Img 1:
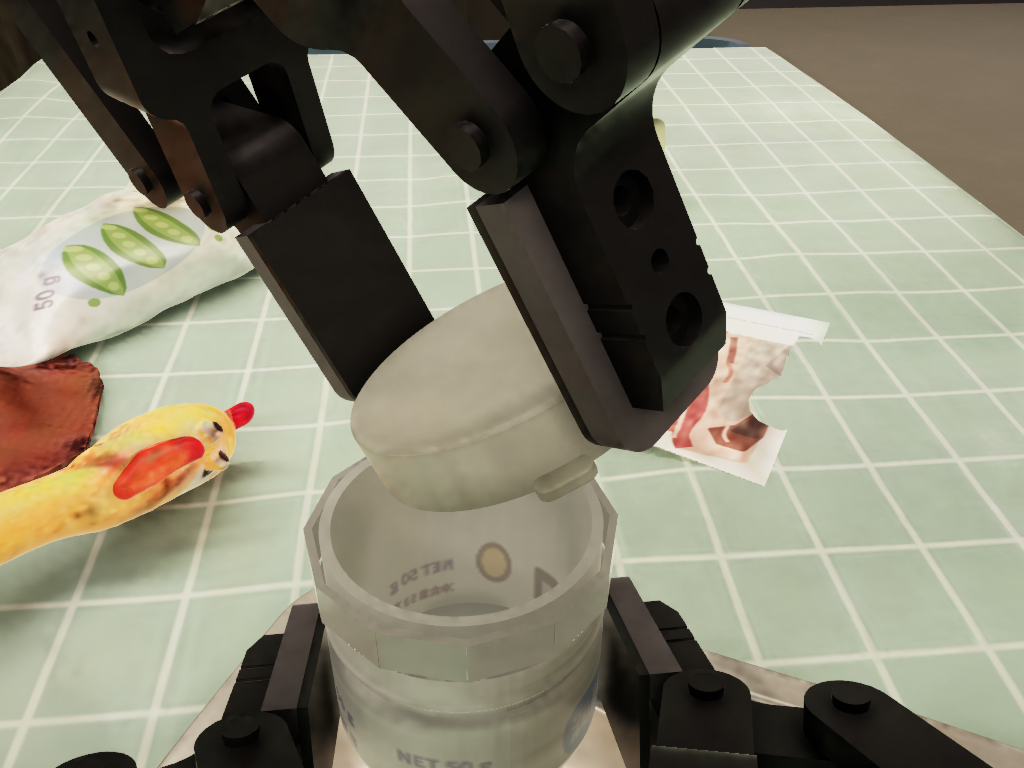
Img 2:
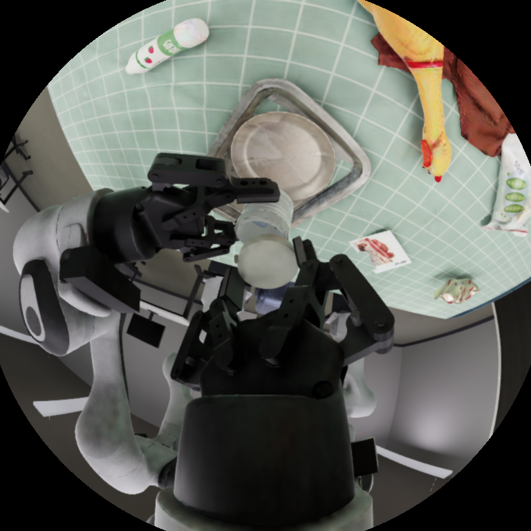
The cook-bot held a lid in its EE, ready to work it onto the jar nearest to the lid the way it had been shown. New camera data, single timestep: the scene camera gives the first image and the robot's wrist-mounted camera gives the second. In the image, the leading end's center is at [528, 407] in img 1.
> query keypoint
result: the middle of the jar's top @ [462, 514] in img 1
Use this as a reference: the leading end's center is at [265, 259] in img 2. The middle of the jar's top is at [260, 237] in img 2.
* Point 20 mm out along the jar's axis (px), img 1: [459, 415]
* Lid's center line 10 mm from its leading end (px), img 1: [502, 357]
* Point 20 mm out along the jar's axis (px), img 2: [255, 255]
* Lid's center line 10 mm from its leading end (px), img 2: [265, 266]
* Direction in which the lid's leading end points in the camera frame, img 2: [0.00, -0.61, 0.79]
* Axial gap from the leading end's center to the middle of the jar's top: 13.9 mm
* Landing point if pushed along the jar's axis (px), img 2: [268, 247]
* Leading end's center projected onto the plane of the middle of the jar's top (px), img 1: [527, 473]

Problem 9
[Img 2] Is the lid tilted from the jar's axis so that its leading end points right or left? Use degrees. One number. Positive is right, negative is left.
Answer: -8

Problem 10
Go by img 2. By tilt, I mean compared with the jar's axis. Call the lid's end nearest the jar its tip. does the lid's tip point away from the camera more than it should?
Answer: yes

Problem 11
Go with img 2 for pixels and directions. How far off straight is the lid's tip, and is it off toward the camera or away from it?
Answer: 25°, away from the camera

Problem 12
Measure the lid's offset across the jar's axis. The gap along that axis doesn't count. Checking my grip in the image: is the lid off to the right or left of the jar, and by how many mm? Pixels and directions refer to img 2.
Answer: Right, 9.6 mm

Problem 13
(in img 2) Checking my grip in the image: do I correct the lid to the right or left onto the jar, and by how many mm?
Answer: Left, 9.6 mm

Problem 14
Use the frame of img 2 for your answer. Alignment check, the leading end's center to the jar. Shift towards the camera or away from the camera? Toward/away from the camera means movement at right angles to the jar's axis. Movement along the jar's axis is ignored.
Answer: Towards

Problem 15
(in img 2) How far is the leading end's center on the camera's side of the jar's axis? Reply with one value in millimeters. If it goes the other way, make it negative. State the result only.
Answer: -11.4

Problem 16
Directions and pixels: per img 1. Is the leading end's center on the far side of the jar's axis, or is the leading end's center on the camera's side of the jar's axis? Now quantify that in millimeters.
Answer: 10.2 mm to the far side

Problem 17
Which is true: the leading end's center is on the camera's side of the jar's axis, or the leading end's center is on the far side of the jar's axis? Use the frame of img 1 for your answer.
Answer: Far side
